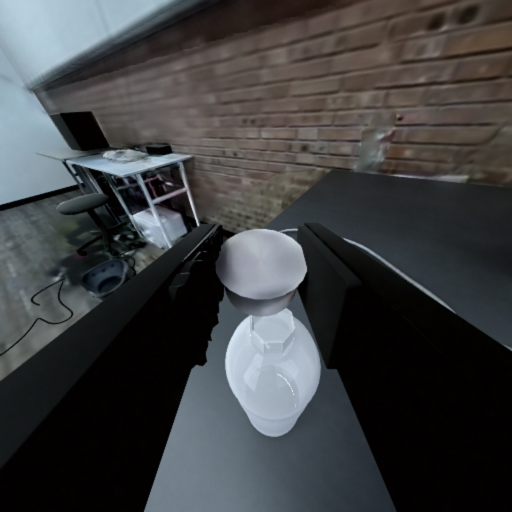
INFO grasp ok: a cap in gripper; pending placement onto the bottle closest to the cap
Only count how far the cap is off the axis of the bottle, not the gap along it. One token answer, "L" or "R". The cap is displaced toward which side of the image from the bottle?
L
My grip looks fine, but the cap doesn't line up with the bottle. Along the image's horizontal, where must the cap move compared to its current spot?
To the right of it.
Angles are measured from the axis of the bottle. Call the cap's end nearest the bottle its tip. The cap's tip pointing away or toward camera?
away
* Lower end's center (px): (260, 282)
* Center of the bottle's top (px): (271, 320)
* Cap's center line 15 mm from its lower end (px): (260, 260)
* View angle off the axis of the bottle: 29 degrees
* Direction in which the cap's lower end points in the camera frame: [0.01, 0.67, 0.74]
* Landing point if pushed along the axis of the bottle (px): (263, 320)
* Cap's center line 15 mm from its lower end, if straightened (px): (258, 257)
